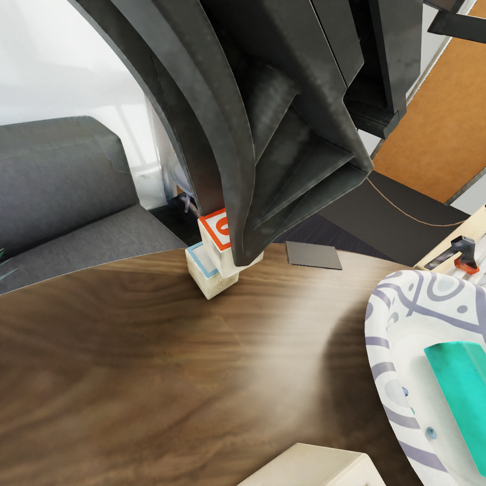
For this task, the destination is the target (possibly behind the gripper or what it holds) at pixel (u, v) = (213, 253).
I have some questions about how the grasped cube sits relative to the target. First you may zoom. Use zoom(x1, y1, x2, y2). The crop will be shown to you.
zoom(170, 170, 320, 320)
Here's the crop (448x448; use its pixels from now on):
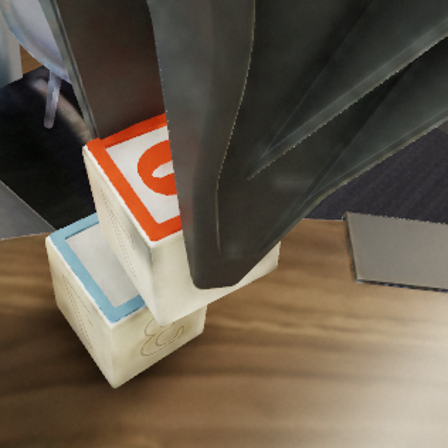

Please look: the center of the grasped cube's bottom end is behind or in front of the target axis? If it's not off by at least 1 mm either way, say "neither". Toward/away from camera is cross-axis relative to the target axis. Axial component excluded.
In front

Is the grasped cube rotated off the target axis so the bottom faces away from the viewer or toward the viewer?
Away

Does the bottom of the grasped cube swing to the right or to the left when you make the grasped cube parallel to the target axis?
Left

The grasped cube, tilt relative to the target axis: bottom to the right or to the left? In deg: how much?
Right, 6°

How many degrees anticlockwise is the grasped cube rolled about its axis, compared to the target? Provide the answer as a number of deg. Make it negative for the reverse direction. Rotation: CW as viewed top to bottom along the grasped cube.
-6

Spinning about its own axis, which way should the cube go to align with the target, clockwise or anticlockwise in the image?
It should go anticlockwise.

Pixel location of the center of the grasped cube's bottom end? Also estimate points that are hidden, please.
[188, 251]

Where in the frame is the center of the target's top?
[129, 250]

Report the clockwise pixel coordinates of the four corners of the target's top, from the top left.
[44, 233], [143, 189], [213, 266], [111, 323]

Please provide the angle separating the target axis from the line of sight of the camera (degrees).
38°

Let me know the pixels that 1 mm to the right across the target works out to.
4.3

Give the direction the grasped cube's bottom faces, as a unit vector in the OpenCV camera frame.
[-0.04, 0.64, 0.77]

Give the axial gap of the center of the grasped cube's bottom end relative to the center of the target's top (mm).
4.1 mm

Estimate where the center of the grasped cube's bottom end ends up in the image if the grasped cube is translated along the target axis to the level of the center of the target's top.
[186, 261]
